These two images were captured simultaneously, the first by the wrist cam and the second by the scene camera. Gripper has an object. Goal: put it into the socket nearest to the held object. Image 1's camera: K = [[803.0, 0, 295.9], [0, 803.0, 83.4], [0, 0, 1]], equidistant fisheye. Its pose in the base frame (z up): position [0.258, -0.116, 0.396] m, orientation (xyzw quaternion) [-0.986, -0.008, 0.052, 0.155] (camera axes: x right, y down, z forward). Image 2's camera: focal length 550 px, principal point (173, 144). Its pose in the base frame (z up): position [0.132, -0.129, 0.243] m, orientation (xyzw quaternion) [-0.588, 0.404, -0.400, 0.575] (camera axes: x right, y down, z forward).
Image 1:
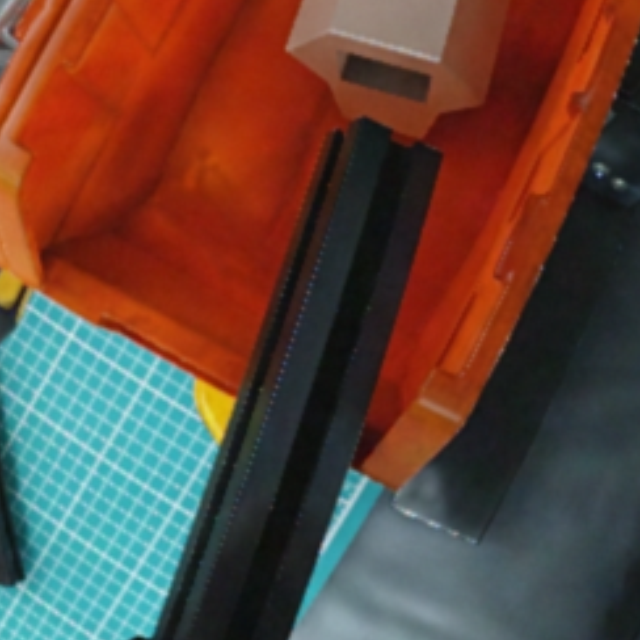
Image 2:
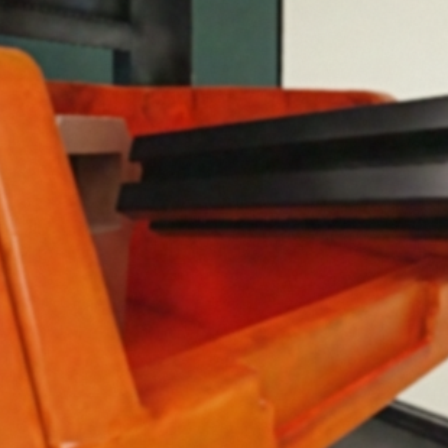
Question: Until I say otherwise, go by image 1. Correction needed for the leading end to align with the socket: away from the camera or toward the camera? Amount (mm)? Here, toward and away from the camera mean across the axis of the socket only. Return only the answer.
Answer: 3 mm away
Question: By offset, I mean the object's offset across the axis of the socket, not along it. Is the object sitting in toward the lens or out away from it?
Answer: in
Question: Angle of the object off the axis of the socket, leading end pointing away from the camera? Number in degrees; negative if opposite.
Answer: 6.1
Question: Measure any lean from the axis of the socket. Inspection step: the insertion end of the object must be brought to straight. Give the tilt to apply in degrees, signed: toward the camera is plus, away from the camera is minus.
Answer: 6.1°
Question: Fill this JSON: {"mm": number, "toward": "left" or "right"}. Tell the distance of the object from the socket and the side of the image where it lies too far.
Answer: {"mm": 4, "toward": "right"}
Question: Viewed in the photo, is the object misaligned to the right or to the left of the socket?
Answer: Right
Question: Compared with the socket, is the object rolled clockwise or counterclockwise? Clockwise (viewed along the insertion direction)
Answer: clockwise
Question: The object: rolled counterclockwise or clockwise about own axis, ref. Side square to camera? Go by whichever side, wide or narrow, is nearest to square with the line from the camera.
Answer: clockwise
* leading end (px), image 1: (383, 143)
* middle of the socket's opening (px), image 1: (383, 77)
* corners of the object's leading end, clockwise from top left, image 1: (323, 133), (364, 115), (446, 153), (399, 168)
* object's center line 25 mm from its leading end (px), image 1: (349, 254)
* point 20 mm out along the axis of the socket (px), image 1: (356, 162)
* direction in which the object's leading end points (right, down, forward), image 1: [0.31, -0.88, 0.36]
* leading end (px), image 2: (149, 187)
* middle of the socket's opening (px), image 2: (94, 193)
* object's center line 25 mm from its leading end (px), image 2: (235, 182)
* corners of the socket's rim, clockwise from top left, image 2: (63, 153), (122, 151), (121, 228), (63, 239)
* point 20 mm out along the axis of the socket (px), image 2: (154, 199)
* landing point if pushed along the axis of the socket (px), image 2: (106, 183)
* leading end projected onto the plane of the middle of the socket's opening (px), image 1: (402, 80)
